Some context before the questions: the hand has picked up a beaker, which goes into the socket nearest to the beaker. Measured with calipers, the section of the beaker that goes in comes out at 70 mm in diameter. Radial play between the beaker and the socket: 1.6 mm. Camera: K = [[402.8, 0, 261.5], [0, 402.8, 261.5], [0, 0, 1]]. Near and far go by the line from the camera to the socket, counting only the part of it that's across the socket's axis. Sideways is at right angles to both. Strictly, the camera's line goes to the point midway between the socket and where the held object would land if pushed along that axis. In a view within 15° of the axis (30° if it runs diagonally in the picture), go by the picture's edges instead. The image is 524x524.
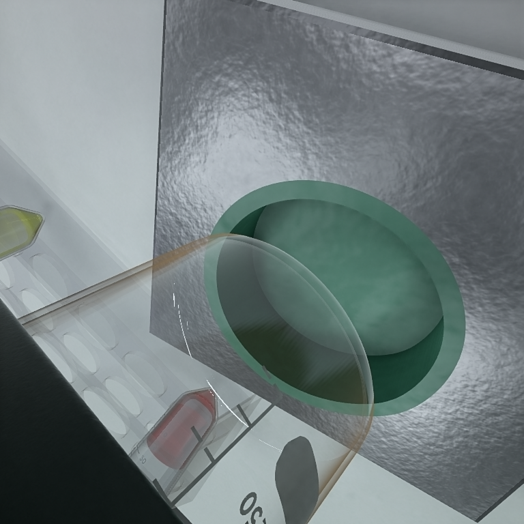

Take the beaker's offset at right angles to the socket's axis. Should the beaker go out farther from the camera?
No
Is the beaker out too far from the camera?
Yes
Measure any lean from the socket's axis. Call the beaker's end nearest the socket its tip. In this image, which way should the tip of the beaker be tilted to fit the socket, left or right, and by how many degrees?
Left, 12 degrees
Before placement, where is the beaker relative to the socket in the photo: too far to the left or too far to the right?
It's too far to the left.
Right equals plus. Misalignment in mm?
-6.7 mm
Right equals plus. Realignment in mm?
6.7 mm
